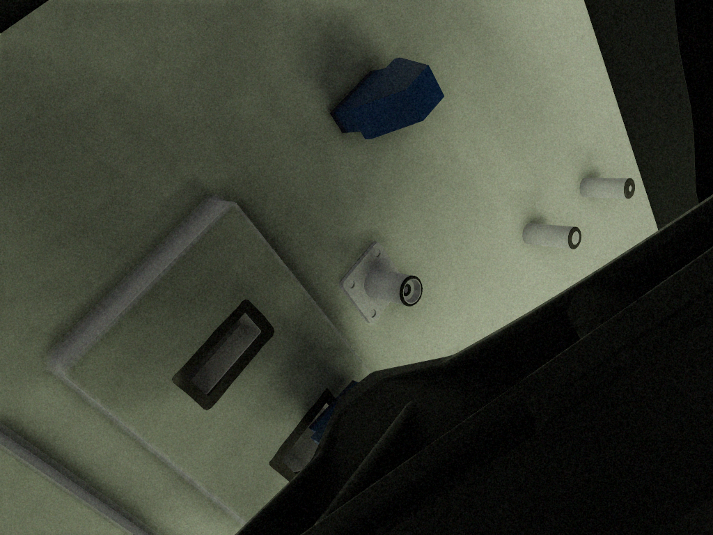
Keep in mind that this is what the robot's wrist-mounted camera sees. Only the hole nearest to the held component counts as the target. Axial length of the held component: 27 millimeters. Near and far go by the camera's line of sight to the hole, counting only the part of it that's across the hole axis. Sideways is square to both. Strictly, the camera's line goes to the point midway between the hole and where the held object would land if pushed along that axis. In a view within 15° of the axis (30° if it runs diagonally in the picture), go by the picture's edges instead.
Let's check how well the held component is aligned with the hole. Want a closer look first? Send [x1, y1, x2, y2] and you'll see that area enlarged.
[210, 290, 410, 490]
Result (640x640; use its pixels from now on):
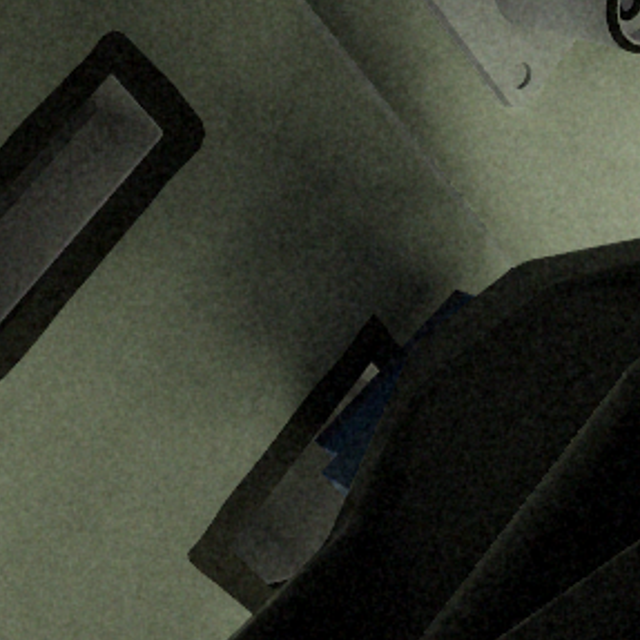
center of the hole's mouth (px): [335, 485]
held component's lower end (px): [418, 398]
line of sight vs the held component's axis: 24°
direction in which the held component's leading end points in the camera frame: [-0.39, 0.05, 0.92]
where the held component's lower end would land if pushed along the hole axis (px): [384, 382]

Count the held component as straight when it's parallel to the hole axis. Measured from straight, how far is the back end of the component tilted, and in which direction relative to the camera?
19°, toward the camera
